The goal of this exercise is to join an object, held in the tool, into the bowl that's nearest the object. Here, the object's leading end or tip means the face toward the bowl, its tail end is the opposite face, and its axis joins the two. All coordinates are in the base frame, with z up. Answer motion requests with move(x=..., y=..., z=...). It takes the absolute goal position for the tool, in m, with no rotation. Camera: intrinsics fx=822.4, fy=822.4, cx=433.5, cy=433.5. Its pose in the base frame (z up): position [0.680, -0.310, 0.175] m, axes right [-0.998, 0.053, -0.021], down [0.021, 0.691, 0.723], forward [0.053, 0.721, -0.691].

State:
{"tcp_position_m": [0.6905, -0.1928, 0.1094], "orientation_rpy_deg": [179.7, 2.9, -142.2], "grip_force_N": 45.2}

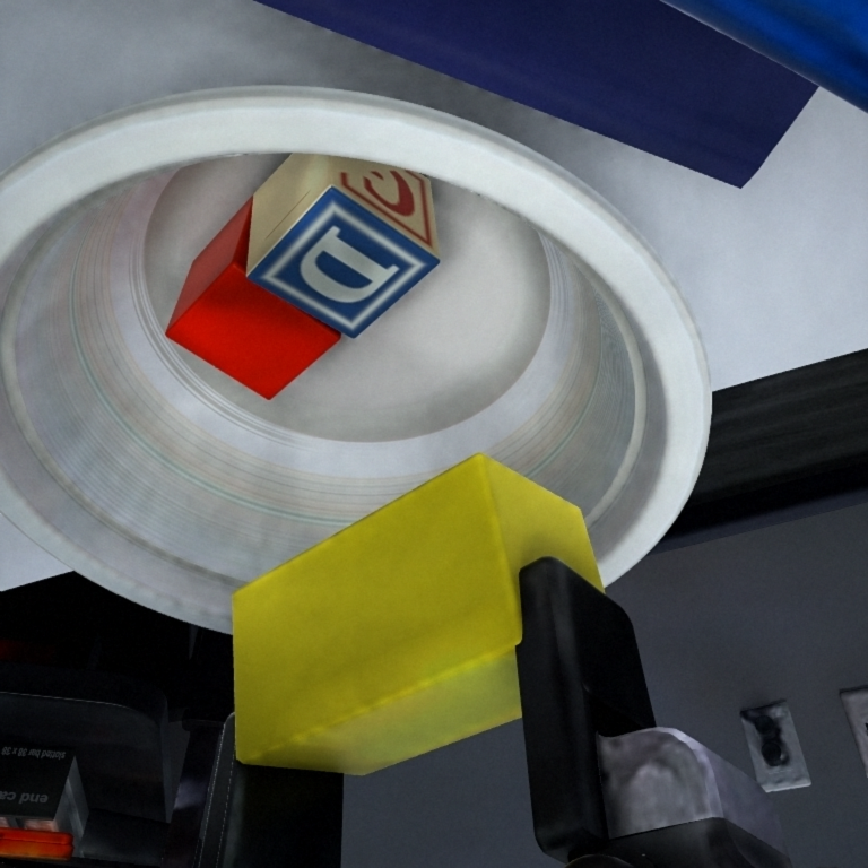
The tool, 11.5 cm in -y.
move(x=0.6905, y=-0.3078, z=0.1094)
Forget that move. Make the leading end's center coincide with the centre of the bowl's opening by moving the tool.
move(x=0.7096, y=-0.1793, z=0.0776)
